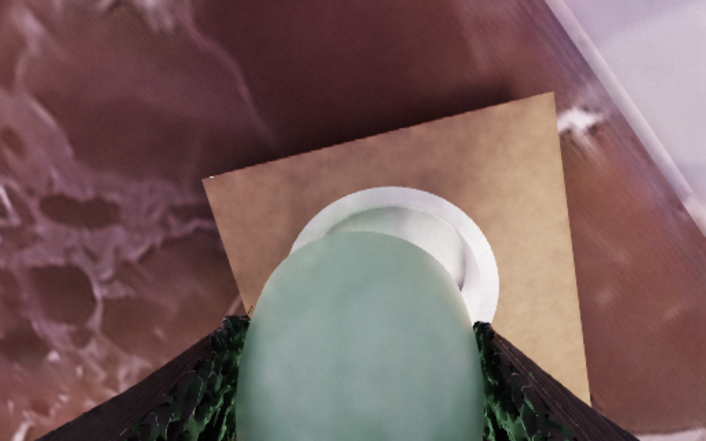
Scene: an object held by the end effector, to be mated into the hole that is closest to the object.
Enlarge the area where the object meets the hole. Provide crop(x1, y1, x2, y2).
crop(120, 1, 560, 441)
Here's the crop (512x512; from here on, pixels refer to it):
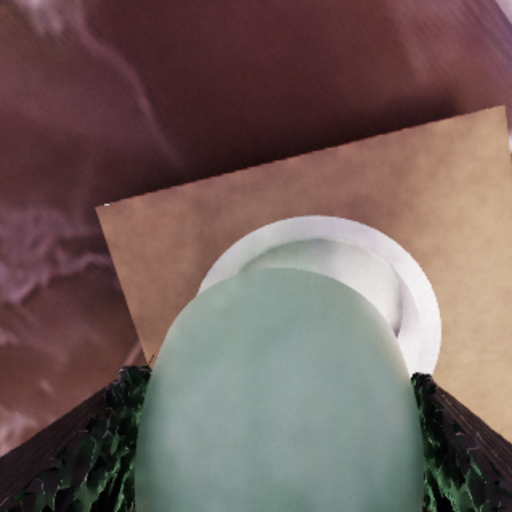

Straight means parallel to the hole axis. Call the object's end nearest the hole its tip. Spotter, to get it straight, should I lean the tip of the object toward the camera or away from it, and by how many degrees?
Away from the camera, 4°

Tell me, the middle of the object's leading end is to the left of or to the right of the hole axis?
Left

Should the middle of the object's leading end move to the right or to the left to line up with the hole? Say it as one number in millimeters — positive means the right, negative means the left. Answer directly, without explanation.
+10

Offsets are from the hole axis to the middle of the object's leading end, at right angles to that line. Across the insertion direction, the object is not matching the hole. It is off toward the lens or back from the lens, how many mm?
Toward the lens, 2 mm.

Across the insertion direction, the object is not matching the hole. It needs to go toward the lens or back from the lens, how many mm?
Back from the lens, 2 mm.

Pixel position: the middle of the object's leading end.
[280, 382]

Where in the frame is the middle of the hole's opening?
[313, 339]

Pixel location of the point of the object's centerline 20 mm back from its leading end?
[278, 439]

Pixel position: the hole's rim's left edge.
[209, 343]

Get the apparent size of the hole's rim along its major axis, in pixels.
211

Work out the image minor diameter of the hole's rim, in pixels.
195

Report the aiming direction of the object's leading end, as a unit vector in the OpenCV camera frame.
[0.04, -0.30, 0.95]

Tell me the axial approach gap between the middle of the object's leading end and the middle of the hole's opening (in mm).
28

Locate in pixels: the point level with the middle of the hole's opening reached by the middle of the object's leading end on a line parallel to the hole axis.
[281, 336]
